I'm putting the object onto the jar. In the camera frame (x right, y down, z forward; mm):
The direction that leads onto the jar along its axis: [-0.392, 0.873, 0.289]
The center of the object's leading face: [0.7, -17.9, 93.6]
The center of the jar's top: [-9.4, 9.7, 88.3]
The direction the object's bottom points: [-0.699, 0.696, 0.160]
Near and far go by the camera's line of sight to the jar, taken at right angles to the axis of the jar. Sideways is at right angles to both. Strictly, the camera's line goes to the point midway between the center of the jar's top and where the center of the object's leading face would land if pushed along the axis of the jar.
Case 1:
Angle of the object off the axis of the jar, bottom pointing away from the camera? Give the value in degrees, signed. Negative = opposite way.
-6
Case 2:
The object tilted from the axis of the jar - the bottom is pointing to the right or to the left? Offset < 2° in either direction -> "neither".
Left
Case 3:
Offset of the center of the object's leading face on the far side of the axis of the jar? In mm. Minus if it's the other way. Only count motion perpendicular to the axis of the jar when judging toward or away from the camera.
13.6
